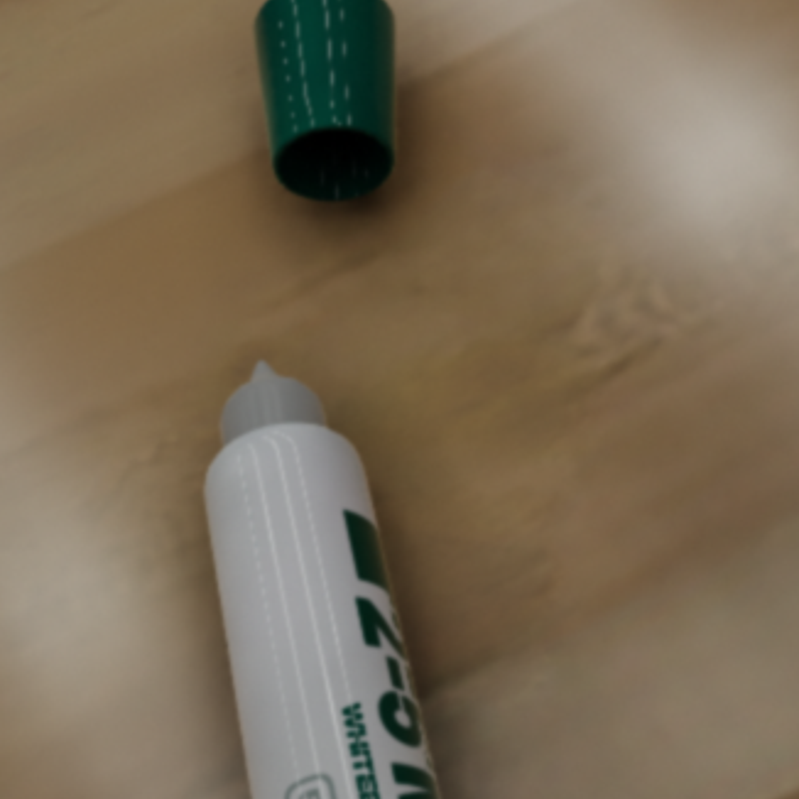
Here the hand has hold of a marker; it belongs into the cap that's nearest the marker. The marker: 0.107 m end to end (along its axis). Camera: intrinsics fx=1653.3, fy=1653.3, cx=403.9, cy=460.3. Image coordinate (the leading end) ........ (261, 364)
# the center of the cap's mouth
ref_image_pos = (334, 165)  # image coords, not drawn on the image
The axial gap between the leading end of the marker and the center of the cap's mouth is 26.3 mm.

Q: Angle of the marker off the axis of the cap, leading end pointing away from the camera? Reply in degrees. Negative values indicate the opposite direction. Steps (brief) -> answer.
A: If it were straight, the marker would be seen about 59° from end-on
It's seen about 50° from end-on
Its rear end leans 59 - 50 = 9° closer to the camera, so its leading end points farther from the camera
Answer: +9
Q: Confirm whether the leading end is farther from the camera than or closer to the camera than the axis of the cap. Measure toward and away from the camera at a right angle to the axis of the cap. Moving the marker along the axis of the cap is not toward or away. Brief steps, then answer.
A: Leading end at (261, 364), cap at (334, 165)
Gap along the axis ≈ 26.3 mm
Pushed straight in, it lands at (253, 180)
Its miss has a component of 11.9 px farther from the camera
Scale that way ≈ 5.09 px/mm
Offset = 11.9 / 5.09 = 2.3 mm
Answer: Farther
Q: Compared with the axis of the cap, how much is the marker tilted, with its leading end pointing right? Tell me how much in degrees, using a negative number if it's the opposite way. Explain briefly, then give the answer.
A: Leading end at (261, 364)
50 mm back along its center line: (336, 749)
If it were straight, that would be at (278, 786)
The difference has a component of 60.5 px right
At about 10.09 px/mm, that's 60.5 / 10.09 = 6.0 mm
Its rear end leans asin(6.0 / 50) = 7° that way, so its leading end points left
Answer: -7
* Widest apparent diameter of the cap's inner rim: 112 px
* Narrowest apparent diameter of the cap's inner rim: 70 px
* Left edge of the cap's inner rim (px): (277, 167)
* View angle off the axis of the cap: 52 degrees
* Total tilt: 11 degrees
